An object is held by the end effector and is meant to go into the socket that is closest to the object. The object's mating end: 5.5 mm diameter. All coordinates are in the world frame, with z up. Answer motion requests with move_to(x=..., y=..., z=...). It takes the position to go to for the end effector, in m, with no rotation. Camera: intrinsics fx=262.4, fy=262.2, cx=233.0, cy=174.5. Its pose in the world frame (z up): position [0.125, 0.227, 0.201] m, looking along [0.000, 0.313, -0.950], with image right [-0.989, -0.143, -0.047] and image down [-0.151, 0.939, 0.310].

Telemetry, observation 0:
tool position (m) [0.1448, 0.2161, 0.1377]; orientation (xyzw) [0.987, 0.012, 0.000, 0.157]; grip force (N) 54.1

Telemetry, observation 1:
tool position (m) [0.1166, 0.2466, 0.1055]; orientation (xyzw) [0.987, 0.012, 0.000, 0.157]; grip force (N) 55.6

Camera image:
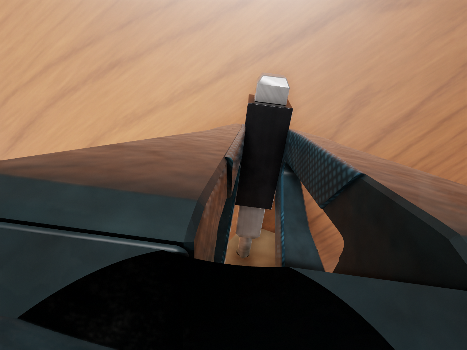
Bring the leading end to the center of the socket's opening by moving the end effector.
move_to(x=0.1162, y=0.2487, z=0.0991)
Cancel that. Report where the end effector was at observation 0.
[0.1448, 0.2161, 0.1377]
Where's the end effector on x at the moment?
0.1166
